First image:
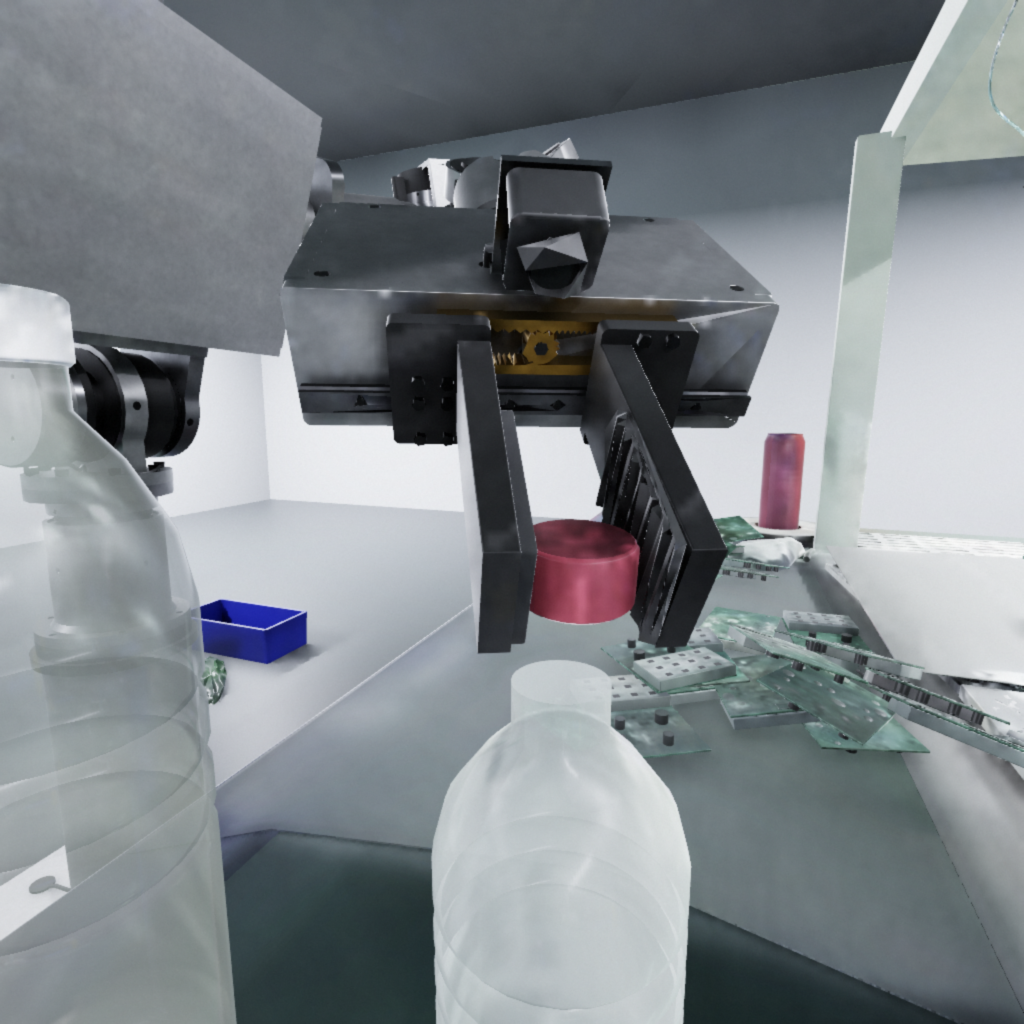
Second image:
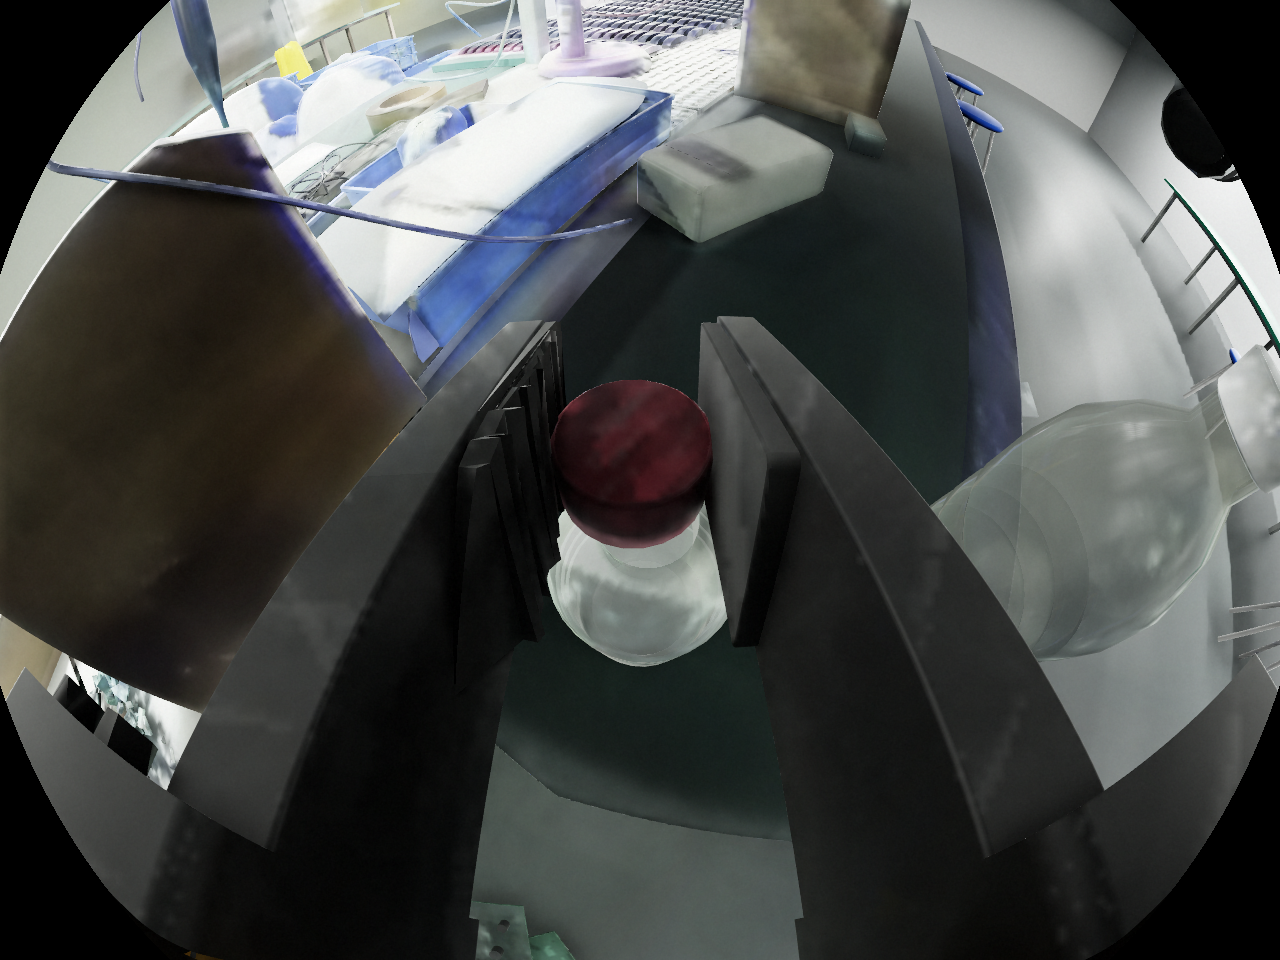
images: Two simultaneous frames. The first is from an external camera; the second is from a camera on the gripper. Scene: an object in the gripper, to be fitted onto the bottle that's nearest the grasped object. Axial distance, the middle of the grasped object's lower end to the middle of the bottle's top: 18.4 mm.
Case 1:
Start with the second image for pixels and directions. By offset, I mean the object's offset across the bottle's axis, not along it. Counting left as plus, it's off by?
2.8 mm
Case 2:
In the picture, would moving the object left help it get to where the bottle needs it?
No
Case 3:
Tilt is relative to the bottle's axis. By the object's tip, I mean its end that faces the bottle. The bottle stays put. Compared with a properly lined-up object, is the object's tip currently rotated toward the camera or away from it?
The tip is rotated 8.7° toward the camera.
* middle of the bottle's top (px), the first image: (560, 680)
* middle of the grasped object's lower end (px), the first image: (574, 598)
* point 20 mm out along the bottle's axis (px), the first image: (562, 592)
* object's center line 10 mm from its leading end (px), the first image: (577, 555)
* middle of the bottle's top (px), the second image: (647, 517)
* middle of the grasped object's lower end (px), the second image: (633, 484)
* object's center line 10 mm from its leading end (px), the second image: (632, 450)
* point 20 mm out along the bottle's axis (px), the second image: (649, 478)
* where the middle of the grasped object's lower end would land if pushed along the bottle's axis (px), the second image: (634, 519)
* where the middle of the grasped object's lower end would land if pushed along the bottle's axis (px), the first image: (573, 678)
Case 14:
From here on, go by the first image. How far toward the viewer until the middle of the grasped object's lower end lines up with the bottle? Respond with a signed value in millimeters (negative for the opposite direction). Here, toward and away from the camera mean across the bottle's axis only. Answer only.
1.1
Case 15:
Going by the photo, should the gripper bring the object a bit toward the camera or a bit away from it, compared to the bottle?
A bit toward the camera, 1.1 mm.
